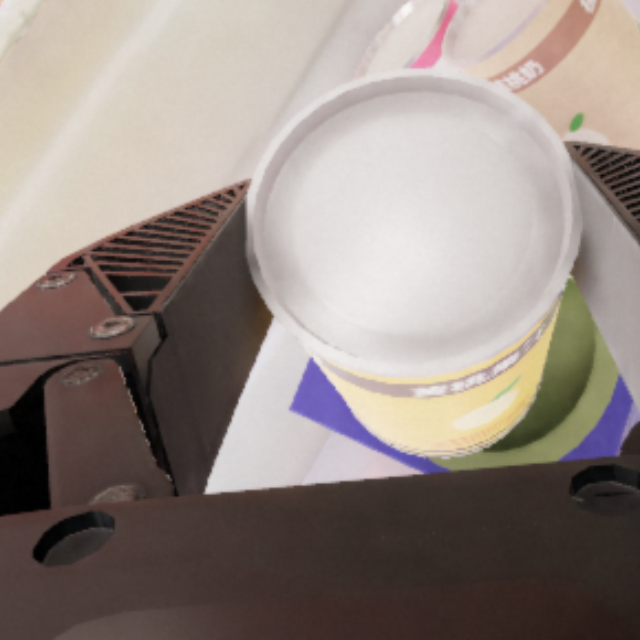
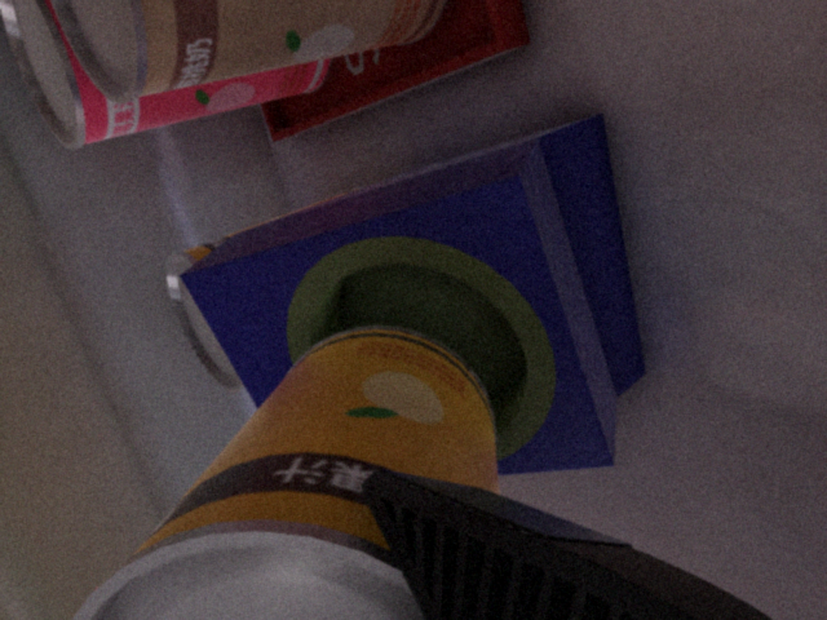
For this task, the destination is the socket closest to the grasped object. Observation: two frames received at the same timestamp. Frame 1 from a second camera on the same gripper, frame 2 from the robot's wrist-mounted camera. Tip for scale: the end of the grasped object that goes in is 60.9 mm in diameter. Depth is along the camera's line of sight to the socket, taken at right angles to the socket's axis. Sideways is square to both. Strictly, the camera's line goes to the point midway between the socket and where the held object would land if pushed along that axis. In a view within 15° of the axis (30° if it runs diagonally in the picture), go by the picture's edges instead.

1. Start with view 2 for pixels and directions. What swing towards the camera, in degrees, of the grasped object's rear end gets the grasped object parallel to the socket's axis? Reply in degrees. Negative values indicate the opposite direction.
-20.6
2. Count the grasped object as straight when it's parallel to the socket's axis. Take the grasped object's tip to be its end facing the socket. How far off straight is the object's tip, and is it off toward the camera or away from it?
20.6°, away from the camera
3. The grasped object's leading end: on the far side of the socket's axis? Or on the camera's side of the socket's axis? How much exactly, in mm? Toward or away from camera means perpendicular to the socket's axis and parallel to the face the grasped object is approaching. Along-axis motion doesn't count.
10.1 mm to the far side
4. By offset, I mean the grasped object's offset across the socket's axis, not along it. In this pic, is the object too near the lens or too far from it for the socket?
Too far
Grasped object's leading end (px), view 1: (438, 350)
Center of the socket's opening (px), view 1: (490, 344)
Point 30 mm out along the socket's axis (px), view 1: (453, 323)
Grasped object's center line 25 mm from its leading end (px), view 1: (433, 323)
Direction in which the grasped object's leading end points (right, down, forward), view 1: [0.11, 0.41, 0.91]
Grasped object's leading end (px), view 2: (382, 434)
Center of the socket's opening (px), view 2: (413, 365)
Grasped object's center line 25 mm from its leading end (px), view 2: (368, 480)
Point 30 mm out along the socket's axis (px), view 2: (378, 433)
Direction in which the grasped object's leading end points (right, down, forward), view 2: [0.09, -0.23, 0.97]
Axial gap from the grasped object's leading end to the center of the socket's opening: 19.8 mm
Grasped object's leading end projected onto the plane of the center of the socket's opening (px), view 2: (405, 390)
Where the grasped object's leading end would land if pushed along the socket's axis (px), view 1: (464, 362)
